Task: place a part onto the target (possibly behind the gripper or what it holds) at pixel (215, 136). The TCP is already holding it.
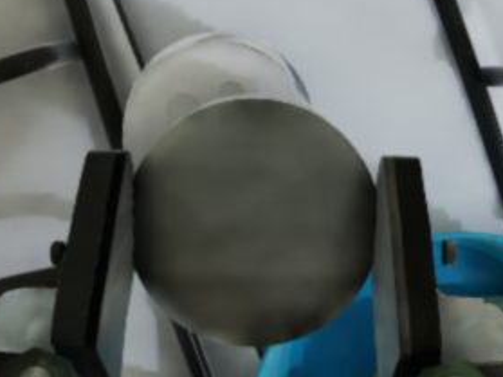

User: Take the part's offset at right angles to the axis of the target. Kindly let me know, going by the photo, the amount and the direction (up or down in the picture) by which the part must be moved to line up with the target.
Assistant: Up, 13 mm
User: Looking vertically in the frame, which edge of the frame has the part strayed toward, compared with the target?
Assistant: The bottom edge
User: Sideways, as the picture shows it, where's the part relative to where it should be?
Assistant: Too far right
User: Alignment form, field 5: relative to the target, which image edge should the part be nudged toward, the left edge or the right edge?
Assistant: Left edge
